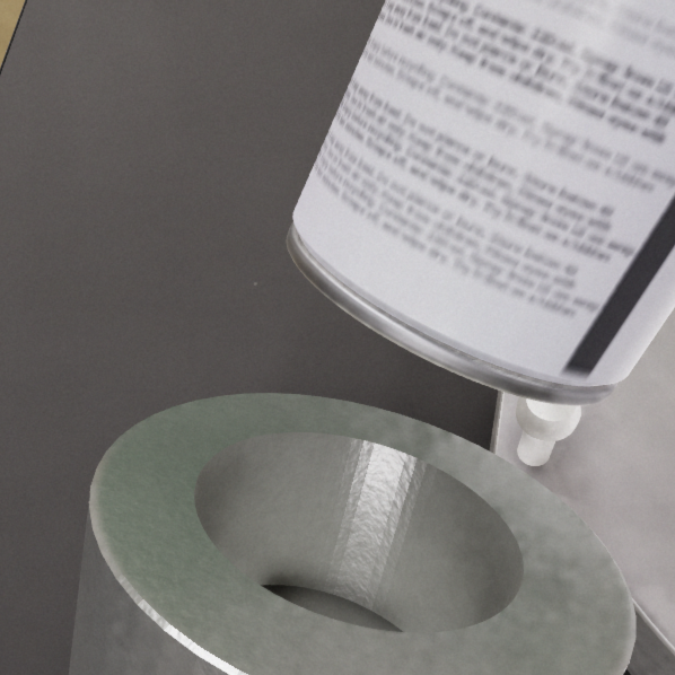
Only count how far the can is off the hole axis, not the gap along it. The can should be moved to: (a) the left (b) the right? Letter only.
a
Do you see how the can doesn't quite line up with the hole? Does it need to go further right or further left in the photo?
It needs to go further left.
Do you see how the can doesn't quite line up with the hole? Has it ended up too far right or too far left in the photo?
It's ended up too far right.
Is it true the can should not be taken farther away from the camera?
Yes
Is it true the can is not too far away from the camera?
No
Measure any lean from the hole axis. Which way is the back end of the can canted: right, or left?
It's canted right.
